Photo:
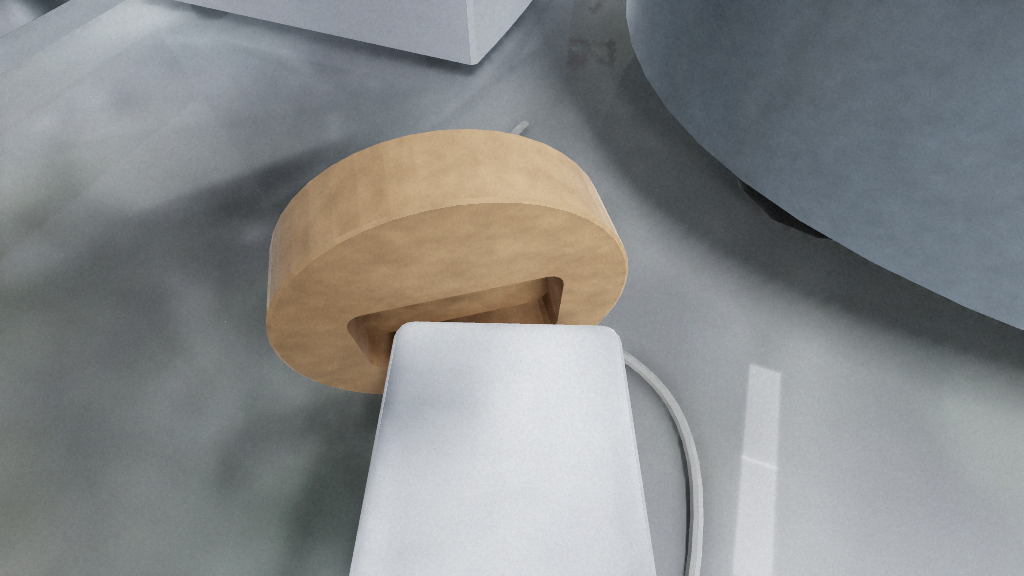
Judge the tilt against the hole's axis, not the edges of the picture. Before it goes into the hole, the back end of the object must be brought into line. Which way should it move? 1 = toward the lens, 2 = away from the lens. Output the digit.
2

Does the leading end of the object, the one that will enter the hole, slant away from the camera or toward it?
away

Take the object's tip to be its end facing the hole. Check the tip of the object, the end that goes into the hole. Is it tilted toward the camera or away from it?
Away from it

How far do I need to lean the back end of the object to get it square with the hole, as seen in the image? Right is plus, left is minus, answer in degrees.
15°

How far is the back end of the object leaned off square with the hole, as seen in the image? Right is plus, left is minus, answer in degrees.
-15°

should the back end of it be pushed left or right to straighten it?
right

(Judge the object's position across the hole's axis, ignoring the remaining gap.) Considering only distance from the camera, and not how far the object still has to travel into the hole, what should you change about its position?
Move it farther from the camera

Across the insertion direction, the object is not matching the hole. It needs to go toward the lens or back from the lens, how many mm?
Back from the lens, 2.6 mm.

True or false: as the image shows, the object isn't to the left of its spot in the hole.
True

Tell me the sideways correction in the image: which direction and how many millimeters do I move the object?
Left, 10.8 mm

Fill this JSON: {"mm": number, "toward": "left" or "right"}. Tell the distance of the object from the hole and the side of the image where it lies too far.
{"mm": 10.8, "toward": "right"}
